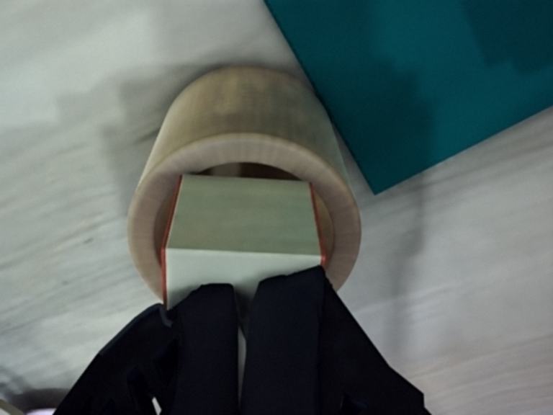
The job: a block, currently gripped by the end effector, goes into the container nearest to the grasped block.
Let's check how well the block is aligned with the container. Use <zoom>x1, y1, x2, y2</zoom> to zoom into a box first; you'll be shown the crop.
<zoom>70, 50, 410, 390</zoom>
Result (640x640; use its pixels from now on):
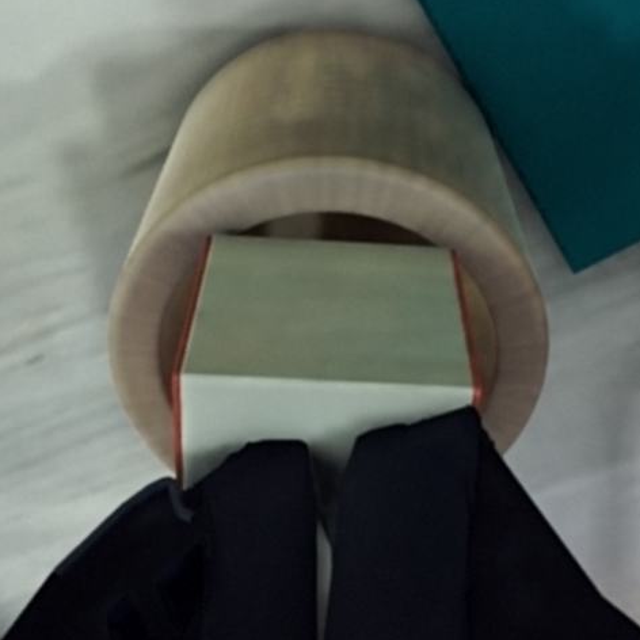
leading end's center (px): [326, 338]
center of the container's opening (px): [329, 366]
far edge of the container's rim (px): [324, 495]
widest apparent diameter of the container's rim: 338 px
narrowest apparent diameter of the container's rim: 280 px
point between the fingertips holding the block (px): [311, 425]
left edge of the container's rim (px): [159, 360]
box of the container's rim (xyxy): [159, 214, 496, 494]
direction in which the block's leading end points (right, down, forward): [-0.03, -0.53, 0.85]
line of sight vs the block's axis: 34.1°
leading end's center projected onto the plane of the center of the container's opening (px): [326, 334]
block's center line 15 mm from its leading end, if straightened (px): [323, 408]
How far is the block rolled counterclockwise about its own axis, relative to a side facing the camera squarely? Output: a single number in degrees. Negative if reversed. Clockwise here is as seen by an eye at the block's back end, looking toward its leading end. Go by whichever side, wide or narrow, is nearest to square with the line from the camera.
-1.4
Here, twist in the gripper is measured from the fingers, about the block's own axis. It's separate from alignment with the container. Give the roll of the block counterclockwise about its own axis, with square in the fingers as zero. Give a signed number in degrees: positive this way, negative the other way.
-10.7
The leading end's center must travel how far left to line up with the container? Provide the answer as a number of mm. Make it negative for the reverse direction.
-0.6
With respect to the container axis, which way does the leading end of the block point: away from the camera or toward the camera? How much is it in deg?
1.6° toward
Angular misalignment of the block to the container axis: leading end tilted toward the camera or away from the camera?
toward
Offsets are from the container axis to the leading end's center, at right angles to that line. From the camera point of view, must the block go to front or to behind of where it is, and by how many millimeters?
To behind, 4.9 mm
